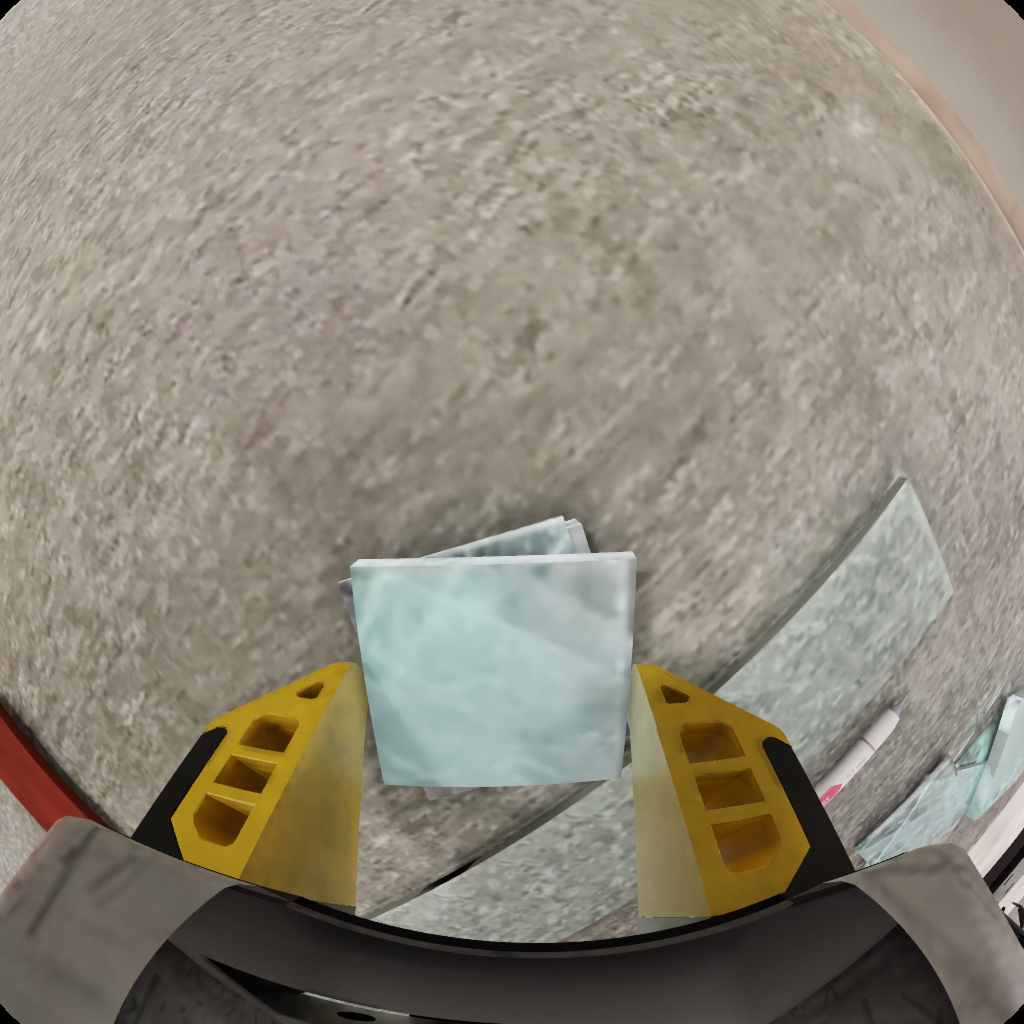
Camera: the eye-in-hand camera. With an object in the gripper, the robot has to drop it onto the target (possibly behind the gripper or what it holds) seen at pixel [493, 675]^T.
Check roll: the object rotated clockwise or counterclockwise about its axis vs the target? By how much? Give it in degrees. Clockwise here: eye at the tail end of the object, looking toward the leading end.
15° clockwise
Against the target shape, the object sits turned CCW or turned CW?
CW
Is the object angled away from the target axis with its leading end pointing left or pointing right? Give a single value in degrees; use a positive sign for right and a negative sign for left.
+6
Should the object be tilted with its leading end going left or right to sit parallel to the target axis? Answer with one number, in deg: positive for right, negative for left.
-6
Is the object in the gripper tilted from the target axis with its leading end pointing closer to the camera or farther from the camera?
Closer
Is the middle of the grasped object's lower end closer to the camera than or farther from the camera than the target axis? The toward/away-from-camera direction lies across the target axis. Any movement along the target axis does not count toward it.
Closer
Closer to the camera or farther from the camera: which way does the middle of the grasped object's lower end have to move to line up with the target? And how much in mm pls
3.7 mm farther
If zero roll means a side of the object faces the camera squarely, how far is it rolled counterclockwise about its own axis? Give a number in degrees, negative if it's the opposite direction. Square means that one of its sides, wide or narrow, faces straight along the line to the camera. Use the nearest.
+11
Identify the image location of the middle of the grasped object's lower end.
[495, 681]
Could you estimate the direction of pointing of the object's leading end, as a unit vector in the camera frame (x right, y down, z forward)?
[0.05, -0.20, 0.98]
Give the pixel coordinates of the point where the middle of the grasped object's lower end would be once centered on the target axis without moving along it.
[494, 694]
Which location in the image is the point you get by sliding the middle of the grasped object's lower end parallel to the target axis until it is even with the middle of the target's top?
[494, 663]
